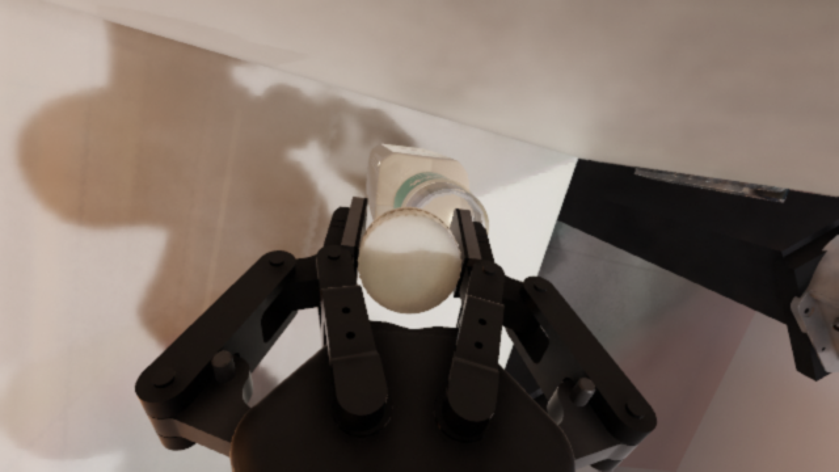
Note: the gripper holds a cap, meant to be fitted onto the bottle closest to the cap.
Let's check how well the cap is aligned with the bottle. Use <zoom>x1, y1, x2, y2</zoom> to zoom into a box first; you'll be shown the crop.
<zoom>250, 160, 510, 420</zoom>
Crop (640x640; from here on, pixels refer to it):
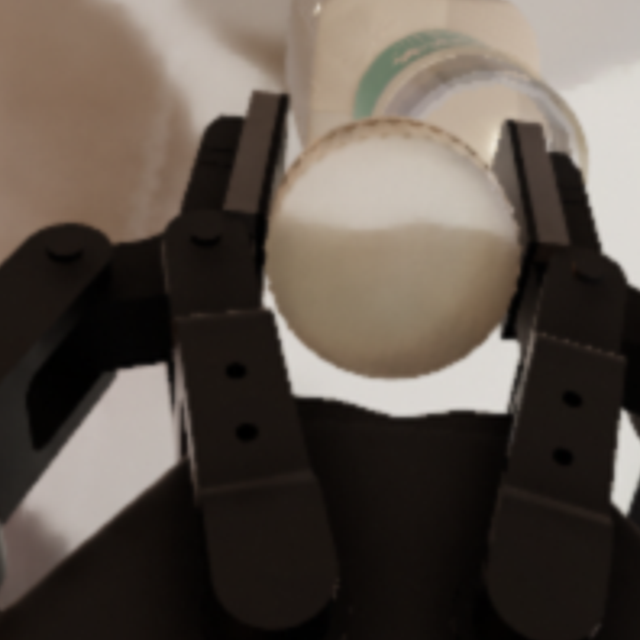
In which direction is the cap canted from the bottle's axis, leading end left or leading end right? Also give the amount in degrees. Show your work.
Leading end at (388, 233)
10 mm back along its center line: (391, 247)
If it were straight, that would be at (397, 252)
The difference has a component of 5.7 px left
At about 6.08 px/mm, that's 5.7 / 6.08 = 0.9 mm
Its tail end leans asin(0.9 / 10) = 5° that way, so its leading end points right
So: 5° right
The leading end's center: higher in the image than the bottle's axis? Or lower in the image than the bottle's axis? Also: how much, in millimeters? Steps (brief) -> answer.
Leading end at (388, 233), bottle at (490, 171)
Gap along the axis ≈ 13.6 mm
Pushed straight on, it lands at (378, 210)
Its miss has a component of 34.0 px toward the bottom of the picture
Scale that way ≈ 5.15 px/mm
Offset = 34.0 / 5.15 = 6.6 mm
So: 6.6 mm lower
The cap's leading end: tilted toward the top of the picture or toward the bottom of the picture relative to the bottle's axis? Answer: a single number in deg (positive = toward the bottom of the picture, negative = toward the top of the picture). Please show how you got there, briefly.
Leading end at (388, 233)
10 mm back along its center line: (391, 247)
If it were straight, that would be at (397, 252)
The difference has a component of 5.0 px toward the top of the picture
At about 5.81 px/mm, that's 5.0 / 5.81 = 0.9 mm
Its tail end leans asin(0.9 / 10) = 5° that way, so its leading end points toward the bottom of the picture
So: 5
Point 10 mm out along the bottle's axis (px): (503, 185)
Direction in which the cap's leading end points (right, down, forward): [-0.07, -0.18, 0.98]
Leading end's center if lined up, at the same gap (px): (508, 190)
